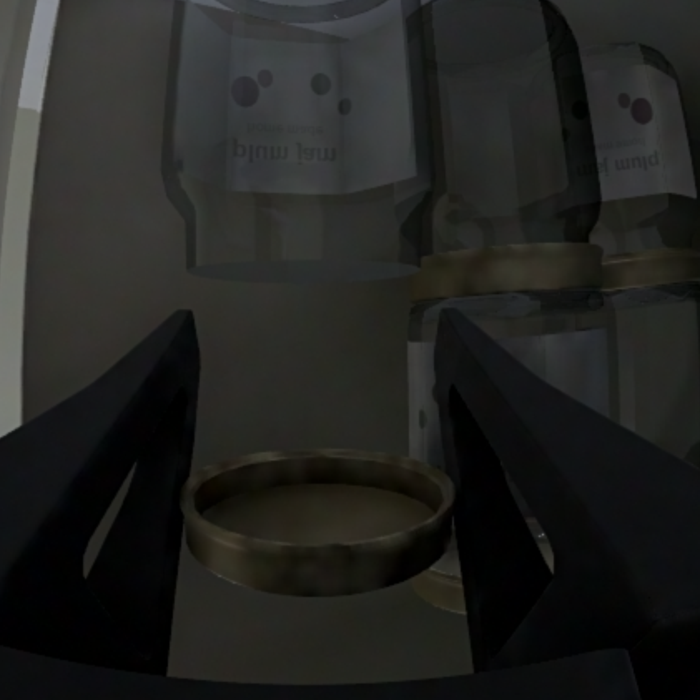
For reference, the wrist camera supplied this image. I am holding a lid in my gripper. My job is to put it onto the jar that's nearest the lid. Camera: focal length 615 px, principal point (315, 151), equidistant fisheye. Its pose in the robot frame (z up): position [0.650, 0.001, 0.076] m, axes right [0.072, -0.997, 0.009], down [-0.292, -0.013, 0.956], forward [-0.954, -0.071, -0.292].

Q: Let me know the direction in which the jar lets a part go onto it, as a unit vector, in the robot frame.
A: [0.00, 0.00, -1.00]

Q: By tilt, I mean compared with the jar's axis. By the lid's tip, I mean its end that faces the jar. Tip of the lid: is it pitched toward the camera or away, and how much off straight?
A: Toward, 7°

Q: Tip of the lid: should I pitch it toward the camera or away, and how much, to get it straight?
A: Away, 7°

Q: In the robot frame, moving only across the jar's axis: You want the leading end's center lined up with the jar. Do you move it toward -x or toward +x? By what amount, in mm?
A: Hard to tell from this view: somewhere between 5.0 mm -x and 7.0 mm +x. I'd look again from closer, or from another side.

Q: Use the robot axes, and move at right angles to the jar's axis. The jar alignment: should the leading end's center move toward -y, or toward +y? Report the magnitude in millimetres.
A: 2.2 mm +y

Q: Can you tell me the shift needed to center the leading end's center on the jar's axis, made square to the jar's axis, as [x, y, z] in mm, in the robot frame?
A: [0.2, 2.2, 0.0]

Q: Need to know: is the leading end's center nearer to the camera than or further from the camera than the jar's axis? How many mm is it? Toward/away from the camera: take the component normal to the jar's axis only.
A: Unclear from this view: somewhere between 2.0 mm nearer and 11.0 mm further. A closer look or another angle would help.

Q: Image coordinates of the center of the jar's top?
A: (303, 274)

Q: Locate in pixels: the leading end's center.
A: (318, 487)

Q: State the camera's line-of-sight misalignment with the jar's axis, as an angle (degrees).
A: 84

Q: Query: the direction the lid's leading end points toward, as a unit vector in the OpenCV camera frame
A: [-0.01, -0.98, 0.18]

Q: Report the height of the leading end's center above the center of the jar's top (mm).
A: 38.2

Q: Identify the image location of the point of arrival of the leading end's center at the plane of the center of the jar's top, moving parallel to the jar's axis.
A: (316, 274)

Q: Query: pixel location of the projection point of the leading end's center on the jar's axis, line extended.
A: (305, 487)

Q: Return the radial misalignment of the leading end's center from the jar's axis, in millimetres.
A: 2.2
